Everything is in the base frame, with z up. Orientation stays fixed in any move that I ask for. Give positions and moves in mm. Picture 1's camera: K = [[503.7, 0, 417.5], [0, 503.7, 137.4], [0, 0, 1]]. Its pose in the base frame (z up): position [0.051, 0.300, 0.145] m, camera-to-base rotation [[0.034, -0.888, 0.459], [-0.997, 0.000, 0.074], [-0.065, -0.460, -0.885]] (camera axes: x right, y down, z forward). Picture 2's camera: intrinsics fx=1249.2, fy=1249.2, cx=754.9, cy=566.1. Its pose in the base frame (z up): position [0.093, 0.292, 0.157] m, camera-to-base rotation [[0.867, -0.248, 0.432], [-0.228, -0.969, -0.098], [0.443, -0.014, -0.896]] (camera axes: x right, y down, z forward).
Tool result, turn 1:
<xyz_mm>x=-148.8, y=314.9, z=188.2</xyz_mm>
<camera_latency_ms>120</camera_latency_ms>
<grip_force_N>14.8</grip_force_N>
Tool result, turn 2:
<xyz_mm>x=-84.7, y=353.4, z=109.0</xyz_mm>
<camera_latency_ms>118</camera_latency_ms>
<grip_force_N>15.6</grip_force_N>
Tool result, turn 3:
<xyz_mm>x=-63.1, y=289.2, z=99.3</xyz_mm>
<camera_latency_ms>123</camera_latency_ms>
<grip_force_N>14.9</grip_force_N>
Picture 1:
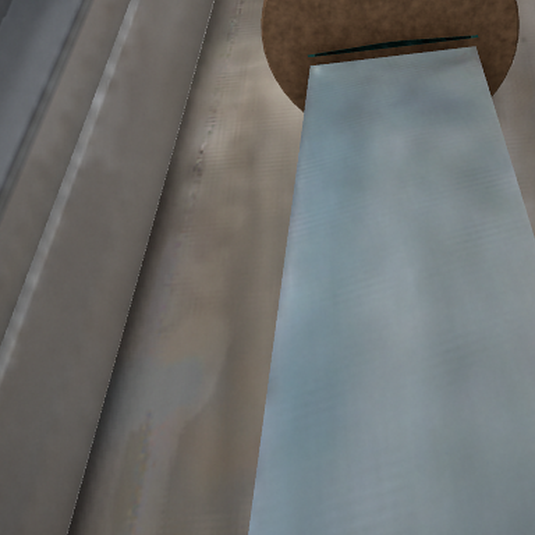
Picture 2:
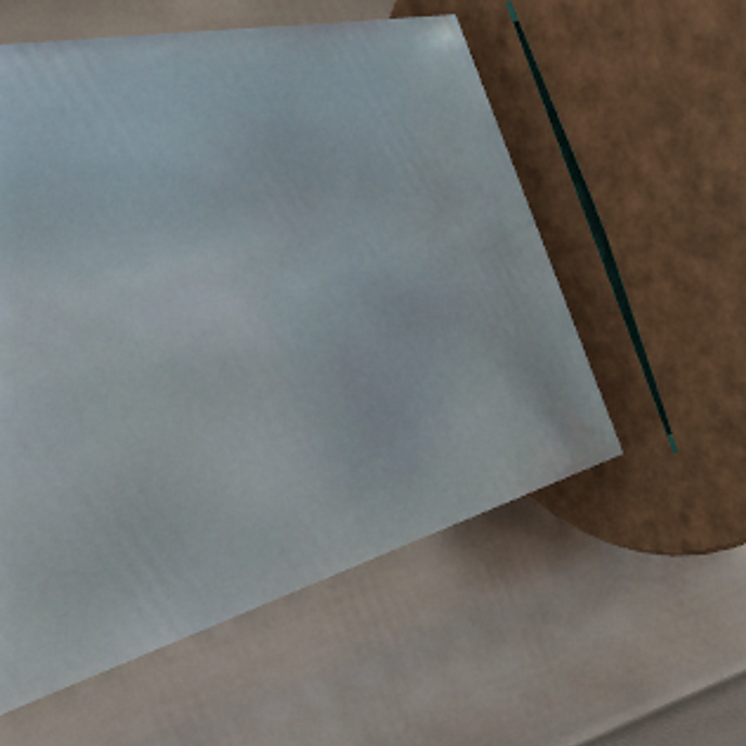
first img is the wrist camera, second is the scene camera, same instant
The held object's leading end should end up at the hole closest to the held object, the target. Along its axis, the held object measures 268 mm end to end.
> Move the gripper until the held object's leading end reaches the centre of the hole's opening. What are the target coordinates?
x=-53.7, y=290.6, z=93.1
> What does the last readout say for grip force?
14.9 N
